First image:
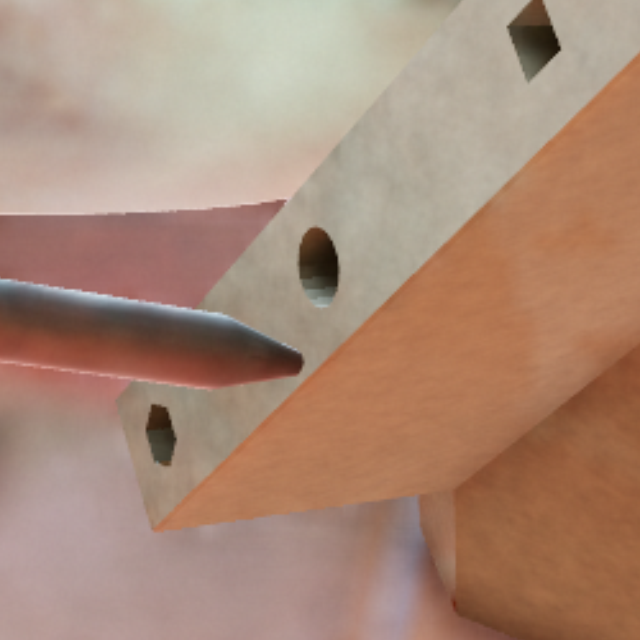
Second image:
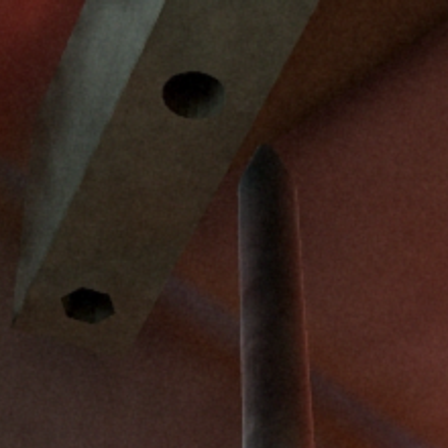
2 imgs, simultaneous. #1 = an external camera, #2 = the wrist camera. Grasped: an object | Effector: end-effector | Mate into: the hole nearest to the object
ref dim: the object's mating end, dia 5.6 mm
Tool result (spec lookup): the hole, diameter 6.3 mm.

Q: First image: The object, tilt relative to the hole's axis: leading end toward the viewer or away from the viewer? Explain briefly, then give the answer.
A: If it were straight, the object would be seen about 61° from end-on
It's seen about 48° from end-on
Its tail end leans 61 - 48 = 13° toward the viewer, so its leading end points away from the viewer
So: Away
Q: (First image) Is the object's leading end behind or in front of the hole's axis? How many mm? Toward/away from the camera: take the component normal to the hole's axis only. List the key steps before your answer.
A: The first image: leading end at (295, 363), hole at (318, 267)
The second image: leading end at (265, 152), hole at (194, 95)
Let g be the gap along the axis, d the offset away from the first image's camera, and s the offset downward in the first image
s ≈ 7.1 mm
In the first image it looks 2.4 mm out along the axis: 0.87 g + 0.5 d - 0.01 s = 2.4
In the second image it looks 7.2 mm across the axis (right is positive): -0.65 d + 0.76 s = 7.2
Solving: g = 4.4 mm, d = -2.8 mm
So: In front, 2.8 mm
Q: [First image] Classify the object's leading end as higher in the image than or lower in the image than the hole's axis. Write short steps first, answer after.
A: Leading end at (295, 363), hole at (318, 267)
Gap along the axis ≈ 4.4 mm
Pushed straight in, it lands at (345, 357)
Its miss has a component of 93.0 px toward the bottom of the picture
Scale that way ≈ 13.06 px/mm
Offset = 93.0 / 13.06 = 7.1 mm
So: Lower
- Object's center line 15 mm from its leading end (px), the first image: (140, 339)
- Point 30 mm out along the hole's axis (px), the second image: (182, 329)
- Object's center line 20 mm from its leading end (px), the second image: (267, 252)
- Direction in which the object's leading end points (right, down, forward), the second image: [-0.09, -0.62, 0.78]
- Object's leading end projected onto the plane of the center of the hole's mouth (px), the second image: (266, 120)
